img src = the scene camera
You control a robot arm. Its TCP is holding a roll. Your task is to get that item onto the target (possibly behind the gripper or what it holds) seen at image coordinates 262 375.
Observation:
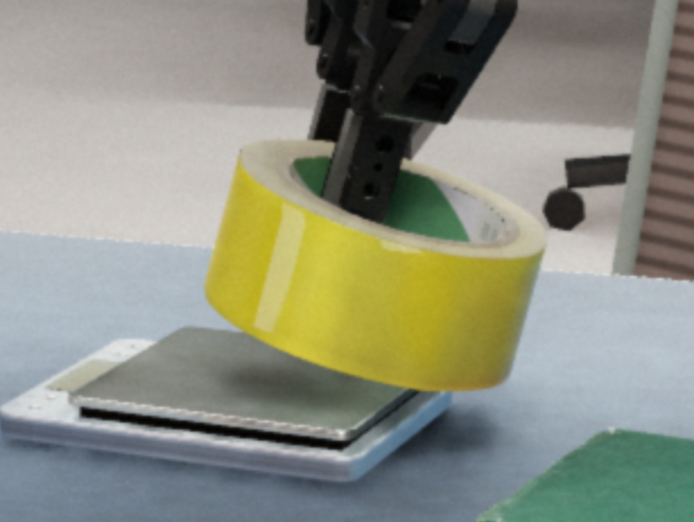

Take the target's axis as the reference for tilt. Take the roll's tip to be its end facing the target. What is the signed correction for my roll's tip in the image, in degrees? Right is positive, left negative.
14.0°
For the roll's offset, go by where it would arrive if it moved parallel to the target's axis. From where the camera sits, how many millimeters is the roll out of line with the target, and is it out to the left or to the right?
31.1 mm, to the right
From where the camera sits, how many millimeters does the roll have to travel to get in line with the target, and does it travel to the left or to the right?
31.1 mm, to the left
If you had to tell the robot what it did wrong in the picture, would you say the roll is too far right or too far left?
I'd say it's too far right.
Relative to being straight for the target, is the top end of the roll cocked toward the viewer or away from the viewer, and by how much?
Toward the viewer, 2.9°
